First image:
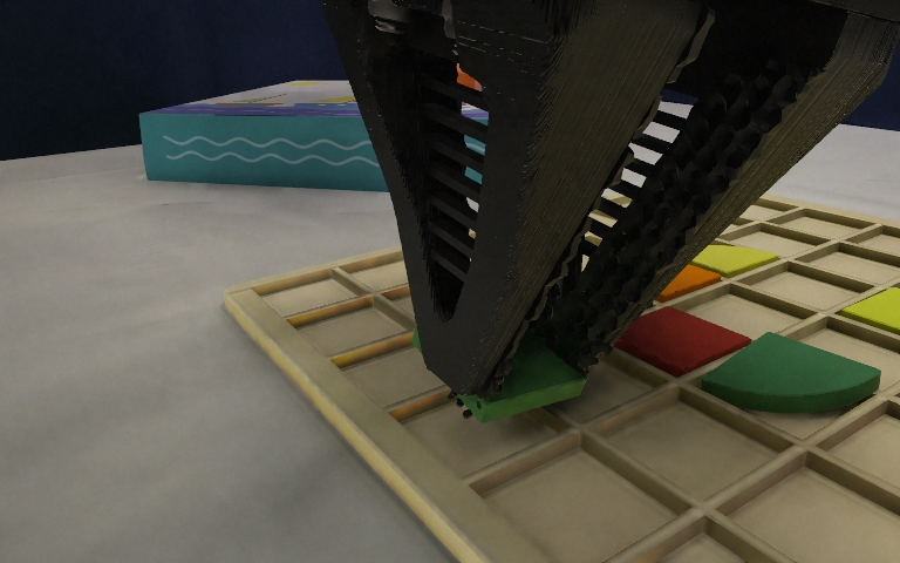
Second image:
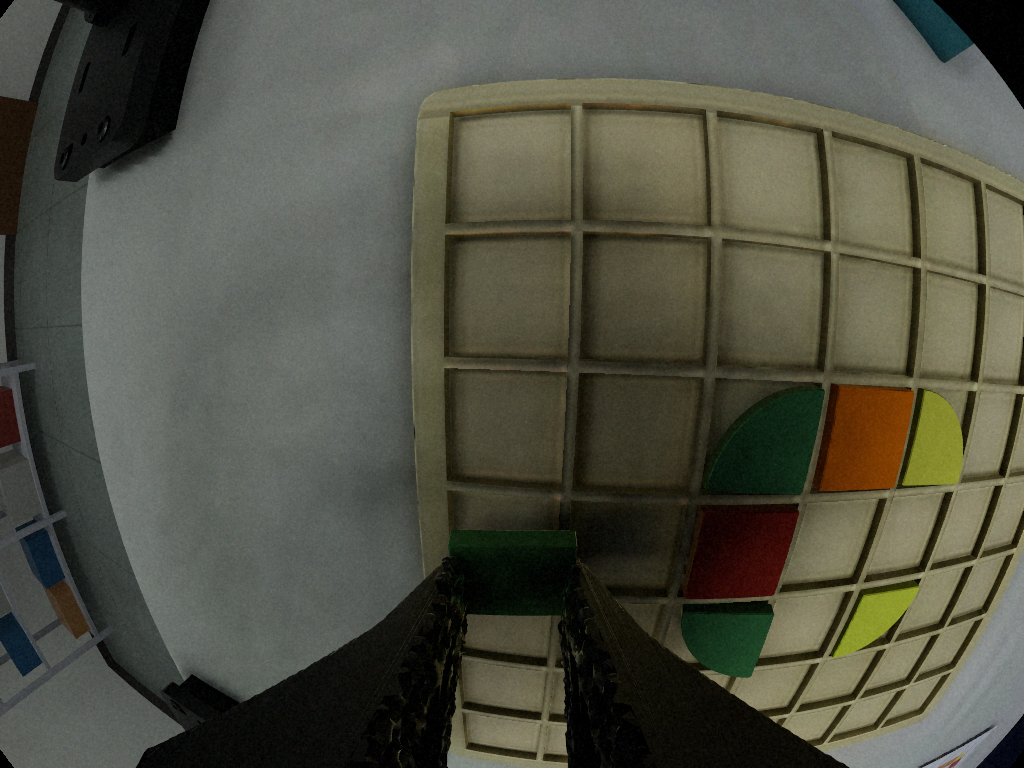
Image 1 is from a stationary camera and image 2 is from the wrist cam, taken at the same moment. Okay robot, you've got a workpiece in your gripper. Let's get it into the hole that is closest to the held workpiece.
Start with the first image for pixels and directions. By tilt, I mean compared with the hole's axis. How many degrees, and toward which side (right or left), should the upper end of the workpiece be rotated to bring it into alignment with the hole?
16° to the left
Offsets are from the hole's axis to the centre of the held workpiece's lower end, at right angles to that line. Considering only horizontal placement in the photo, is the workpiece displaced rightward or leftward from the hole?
It's displaced rightward.
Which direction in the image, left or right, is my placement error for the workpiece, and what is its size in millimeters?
Right, 3.9 mm
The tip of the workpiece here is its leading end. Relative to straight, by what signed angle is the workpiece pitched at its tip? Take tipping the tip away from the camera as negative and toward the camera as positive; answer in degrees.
-8°
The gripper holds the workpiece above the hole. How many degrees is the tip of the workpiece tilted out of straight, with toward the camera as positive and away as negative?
-8°
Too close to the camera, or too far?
Too far.
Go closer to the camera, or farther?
Closer.
